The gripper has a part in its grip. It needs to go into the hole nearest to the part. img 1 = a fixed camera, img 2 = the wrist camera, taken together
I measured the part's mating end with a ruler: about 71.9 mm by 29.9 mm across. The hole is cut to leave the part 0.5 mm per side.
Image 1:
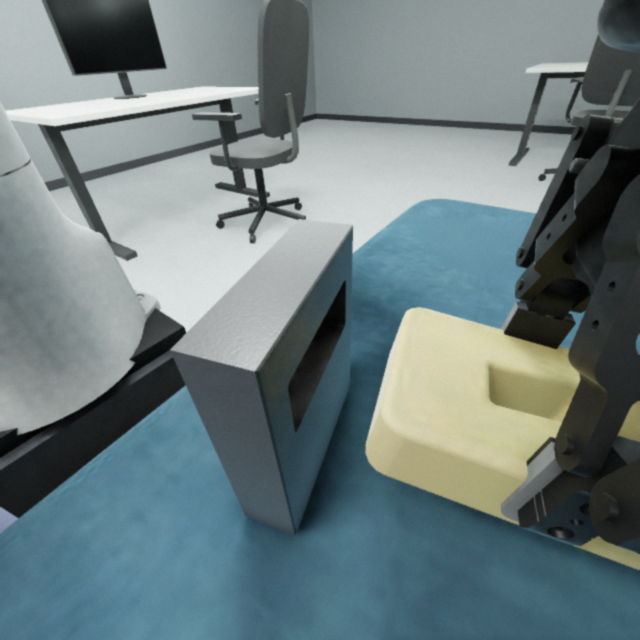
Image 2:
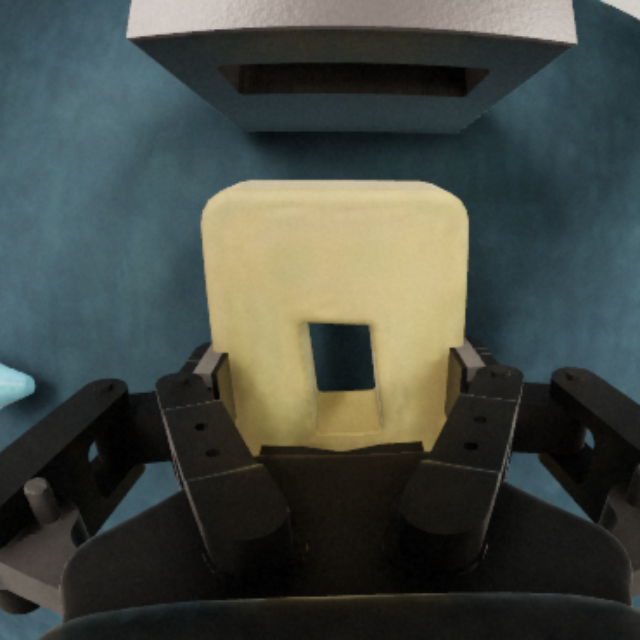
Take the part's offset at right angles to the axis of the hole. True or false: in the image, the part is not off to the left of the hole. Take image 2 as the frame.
False
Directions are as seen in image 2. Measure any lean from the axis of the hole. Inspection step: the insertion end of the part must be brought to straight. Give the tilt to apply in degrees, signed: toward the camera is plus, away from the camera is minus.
-9°
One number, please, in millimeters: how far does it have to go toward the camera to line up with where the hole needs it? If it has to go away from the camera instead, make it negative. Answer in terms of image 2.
+3 mm
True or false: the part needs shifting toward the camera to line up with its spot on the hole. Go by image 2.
True
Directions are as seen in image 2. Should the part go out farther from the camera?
No
